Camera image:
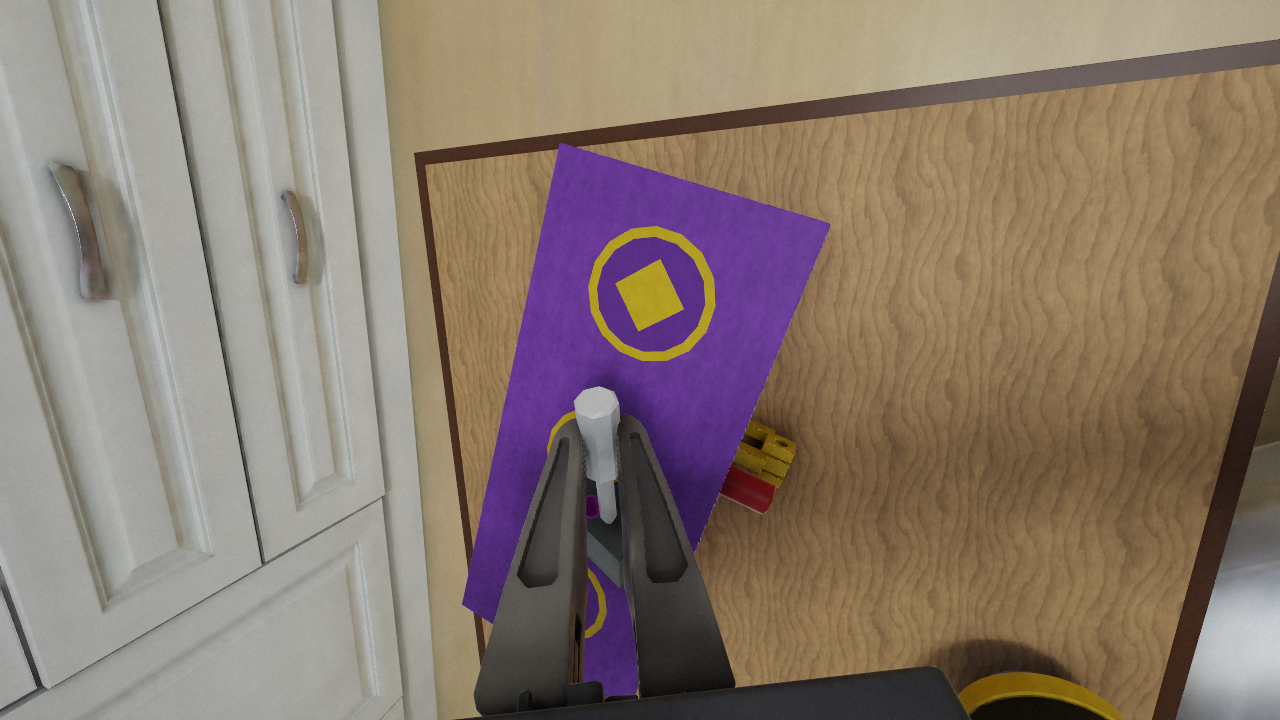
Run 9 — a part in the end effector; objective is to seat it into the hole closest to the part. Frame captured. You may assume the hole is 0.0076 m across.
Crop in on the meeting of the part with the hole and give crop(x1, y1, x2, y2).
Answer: crop(550, 450, 650, 550)
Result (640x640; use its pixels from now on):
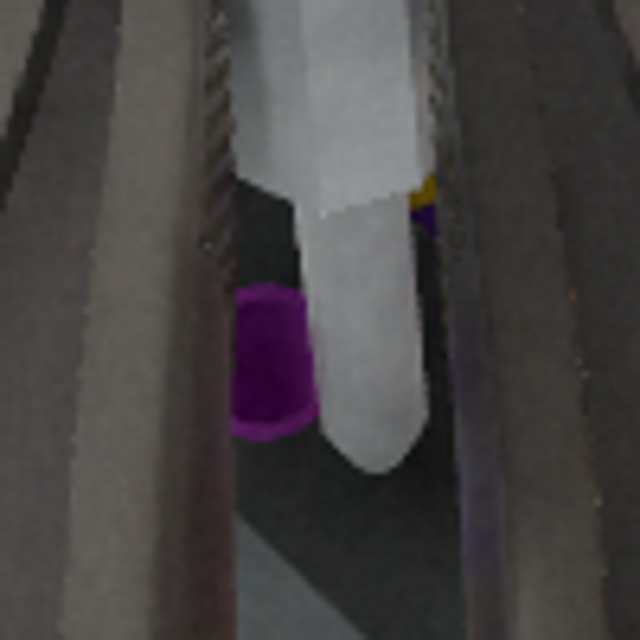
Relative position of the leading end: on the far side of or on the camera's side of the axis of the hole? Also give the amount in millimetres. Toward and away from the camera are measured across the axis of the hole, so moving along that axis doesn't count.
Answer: 6.4 mm to the camera's side
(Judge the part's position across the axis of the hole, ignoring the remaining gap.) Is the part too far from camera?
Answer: No
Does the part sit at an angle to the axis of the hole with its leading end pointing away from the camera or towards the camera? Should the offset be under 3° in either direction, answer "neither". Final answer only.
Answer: Towards
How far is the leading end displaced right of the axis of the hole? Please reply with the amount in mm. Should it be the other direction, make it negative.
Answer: 6.0
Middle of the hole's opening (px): (263, 360)
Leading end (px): (377, 450)
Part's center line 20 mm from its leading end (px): (356, 247)
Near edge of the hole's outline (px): (269, 424)
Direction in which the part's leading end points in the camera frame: [0.02, 0.76, 0.65]
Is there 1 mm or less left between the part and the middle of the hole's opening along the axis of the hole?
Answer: Yes
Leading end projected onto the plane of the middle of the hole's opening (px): (378, 453)
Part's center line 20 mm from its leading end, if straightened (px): (368, 316)
